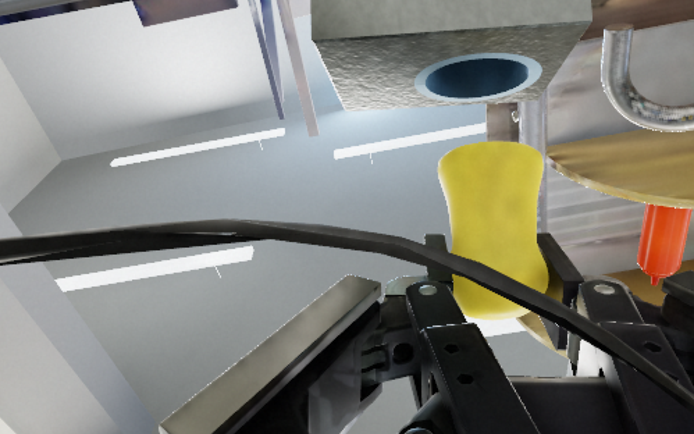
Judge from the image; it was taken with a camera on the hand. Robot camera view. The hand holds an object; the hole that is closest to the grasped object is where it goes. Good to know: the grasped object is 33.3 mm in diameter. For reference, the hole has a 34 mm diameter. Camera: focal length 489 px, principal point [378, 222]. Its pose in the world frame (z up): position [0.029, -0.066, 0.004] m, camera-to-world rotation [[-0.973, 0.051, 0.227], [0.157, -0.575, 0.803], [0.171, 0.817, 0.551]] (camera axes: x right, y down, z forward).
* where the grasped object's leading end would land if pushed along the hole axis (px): [484, 79]
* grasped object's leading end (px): [488, 158]

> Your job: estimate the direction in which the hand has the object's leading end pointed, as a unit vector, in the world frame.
[0.00, 0.73, -0.68]
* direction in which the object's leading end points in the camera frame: [0.00, -0.98, 0.21]

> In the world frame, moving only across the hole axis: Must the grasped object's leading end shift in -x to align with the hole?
no

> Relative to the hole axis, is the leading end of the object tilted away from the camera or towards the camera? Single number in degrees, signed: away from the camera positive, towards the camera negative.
+7
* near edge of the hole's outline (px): [474, 58]
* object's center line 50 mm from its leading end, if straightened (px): [496, 313]
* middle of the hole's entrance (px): [476, 80]
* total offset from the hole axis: 2.7 mm
